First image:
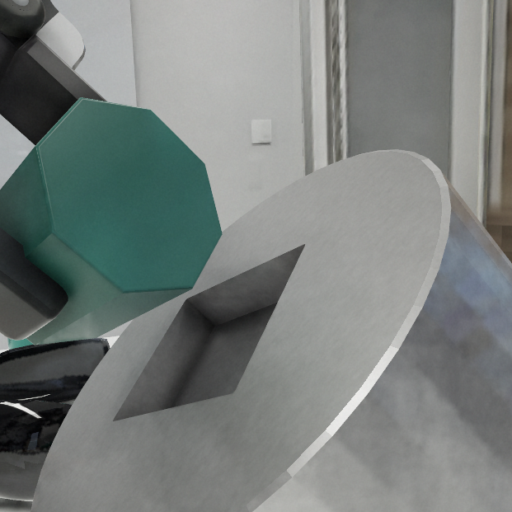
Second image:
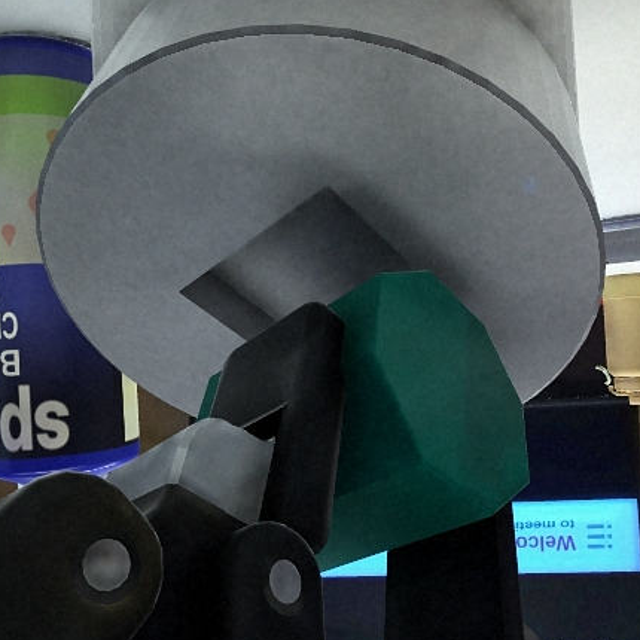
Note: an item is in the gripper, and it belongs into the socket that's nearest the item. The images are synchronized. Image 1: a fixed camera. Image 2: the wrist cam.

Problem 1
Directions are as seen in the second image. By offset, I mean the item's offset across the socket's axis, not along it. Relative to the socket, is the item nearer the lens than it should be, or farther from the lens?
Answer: Nearer

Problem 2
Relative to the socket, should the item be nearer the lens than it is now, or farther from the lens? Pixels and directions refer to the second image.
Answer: Farther

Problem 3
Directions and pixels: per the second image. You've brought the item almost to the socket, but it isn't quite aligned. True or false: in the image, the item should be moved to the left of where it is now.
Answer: True

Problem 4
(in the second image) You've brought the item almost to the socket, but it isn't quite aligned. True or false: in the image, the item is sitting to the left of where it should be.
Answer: False

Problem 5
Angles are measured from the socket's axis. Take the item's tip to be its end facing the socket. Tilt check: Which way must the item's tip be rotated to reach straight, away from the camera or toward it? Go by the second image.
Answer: The tip must be rotated 2° toward the camera.

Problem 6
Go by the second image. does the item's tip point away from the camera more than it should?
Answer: yes

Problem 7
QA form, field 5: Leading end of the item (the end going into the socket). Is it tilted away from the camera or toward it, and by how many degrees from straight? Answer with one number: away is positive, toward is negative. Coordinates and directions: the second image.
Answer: 2°
